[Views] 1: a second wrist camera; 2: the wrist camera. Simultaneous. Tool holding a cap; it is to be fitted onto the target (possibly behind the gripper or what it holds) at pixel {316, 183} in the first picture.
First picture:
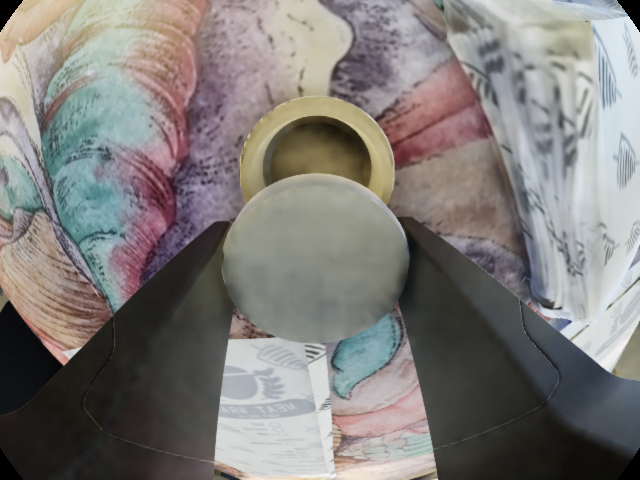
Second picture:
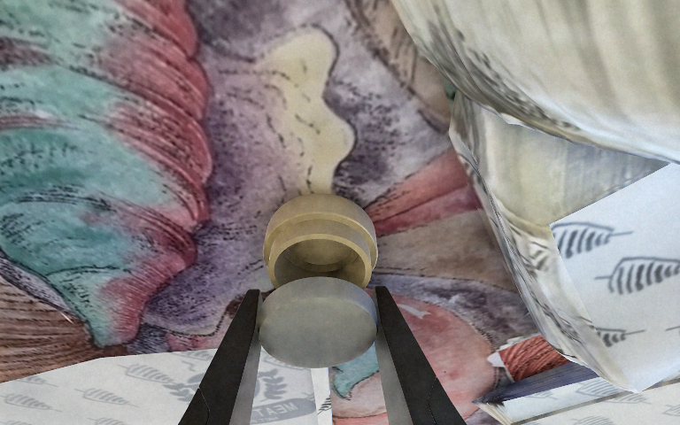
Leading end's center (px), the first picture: [315, 259]
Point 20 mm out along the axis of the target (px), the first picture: [315, 217]
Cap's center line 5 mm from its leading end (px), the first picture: [316, 271]
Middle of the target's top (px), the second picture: [319, 272]
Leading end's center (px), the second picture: [318, 315]
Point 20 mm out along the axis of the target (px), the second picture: [317, 325]
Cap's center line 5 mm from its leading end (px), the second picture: [318, 328]
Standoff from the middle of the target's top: 4.4 mm
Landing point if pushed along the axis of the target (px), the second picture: [318, 305]
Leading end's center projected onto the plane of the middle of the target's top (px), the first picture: [315, 250]

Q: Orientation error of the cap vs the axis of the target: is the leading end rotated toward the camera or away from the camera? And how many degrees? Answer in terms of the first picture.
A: 1° away

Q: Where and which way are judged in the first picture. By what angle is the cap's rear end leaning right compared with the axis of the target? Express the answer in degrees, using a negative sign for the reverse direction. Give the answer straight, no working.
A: 3

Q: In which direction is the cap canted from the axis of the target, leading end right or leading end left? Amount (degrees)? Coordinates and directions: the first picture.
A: 3° left

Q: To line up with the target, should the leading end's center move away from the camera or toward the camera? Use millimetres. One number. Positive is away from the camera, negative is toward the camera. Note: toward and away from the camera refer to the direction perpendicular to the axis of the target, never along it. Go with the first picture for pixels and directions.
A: -16.4

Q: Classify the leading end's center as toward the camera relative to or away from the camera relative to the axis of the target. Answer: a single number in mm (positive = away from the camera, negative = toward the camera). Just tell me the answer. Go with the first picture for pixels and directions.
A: 16.4
